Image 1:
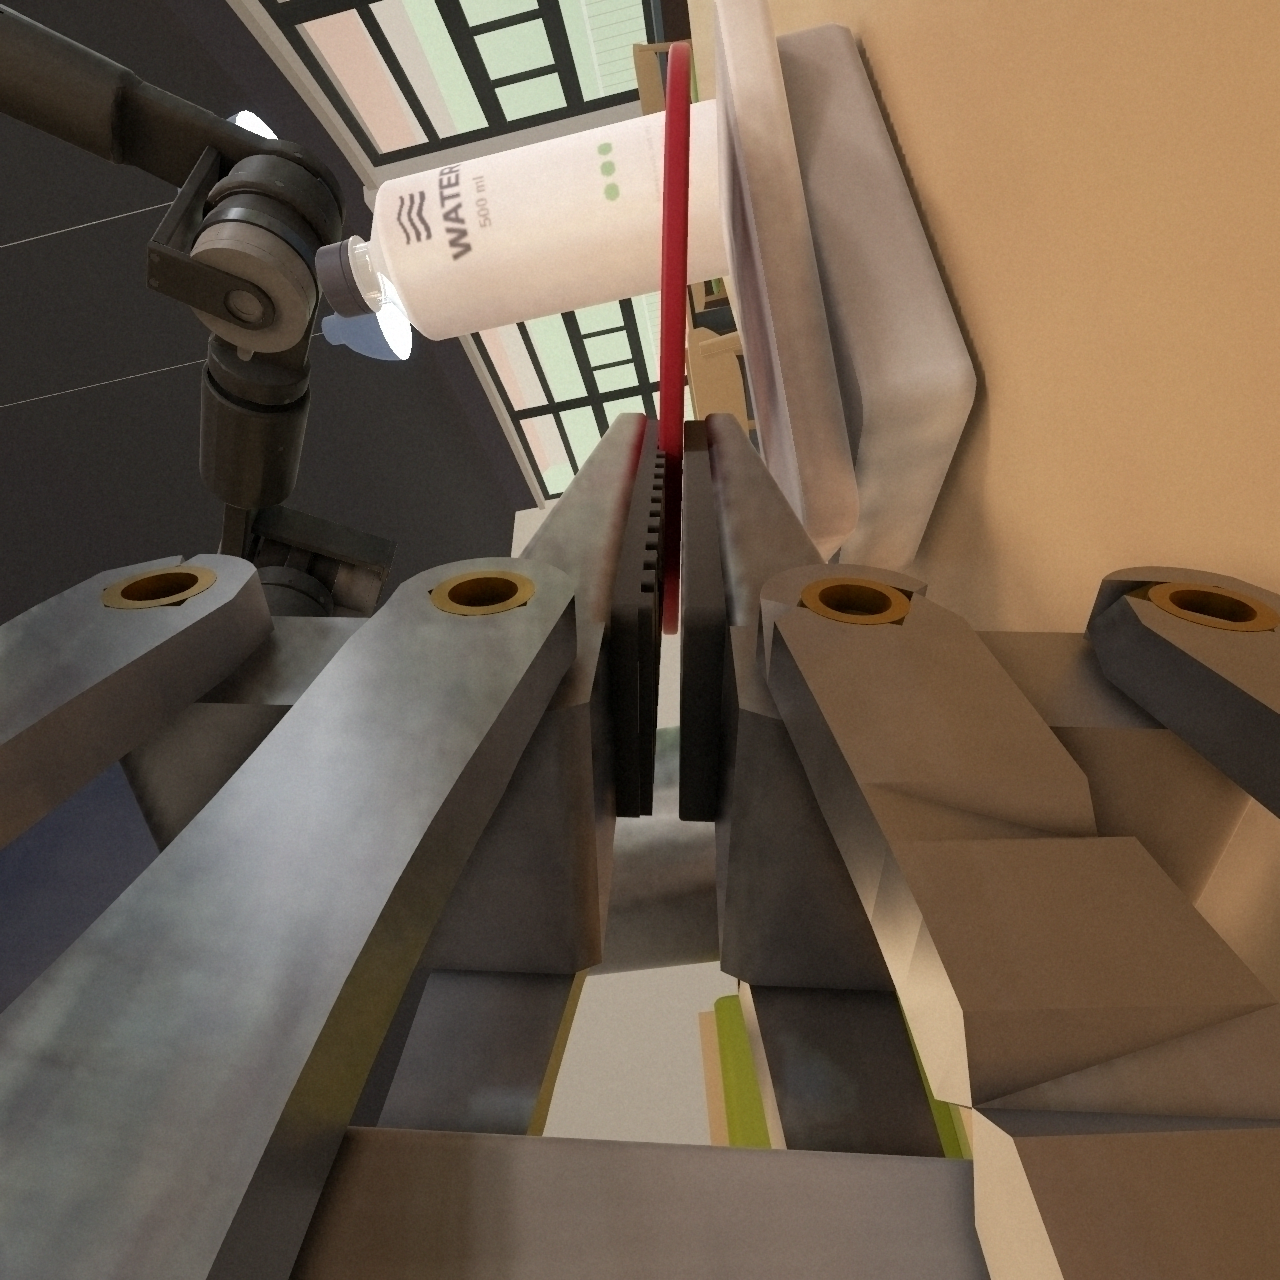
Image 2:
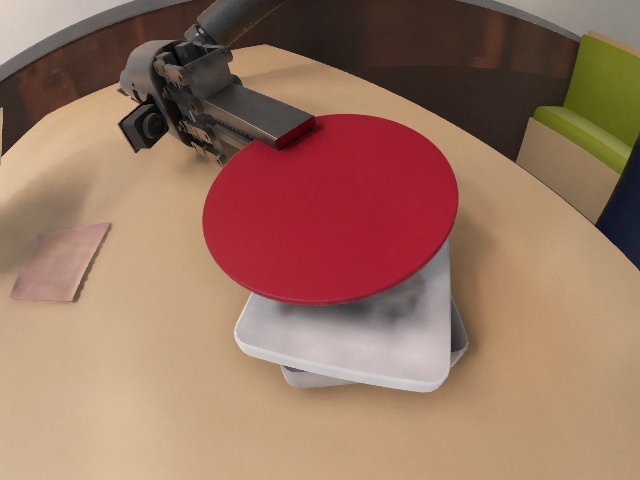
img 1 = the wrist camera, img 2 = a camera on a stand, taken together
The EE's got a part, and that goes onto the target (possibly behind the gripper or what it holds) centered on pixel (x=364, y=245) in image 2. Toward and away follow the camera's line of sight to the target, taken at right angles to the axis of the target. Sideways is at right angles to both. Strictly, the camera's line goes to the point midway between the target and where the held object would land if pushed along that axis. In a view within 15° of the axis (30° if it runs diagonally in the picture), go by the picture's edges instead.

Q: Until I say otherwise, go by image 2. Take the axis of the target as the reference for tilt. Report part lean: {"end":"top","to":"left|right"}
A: {"end":"top","to":"left"}

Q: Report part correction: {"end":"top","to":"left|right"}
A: {"end":"top","to":"right"}

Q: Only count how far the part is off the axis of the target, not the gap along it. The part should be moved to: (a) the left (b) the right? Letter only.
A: b

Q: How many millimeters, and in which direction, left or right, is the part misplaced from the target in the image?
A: 14.0 mm, left

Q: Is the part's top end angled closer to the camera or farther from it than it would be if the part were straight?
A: It's angled closer to the camera.

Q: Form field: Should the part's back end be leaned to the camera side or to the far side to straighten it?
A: The back end should be leaned 9° to the far side.

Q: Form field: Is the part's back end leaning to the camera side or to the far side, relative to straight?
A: The back end leans 9° to the camera side.

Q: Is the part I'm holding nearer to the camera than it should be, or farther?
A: It's farther than it should be.
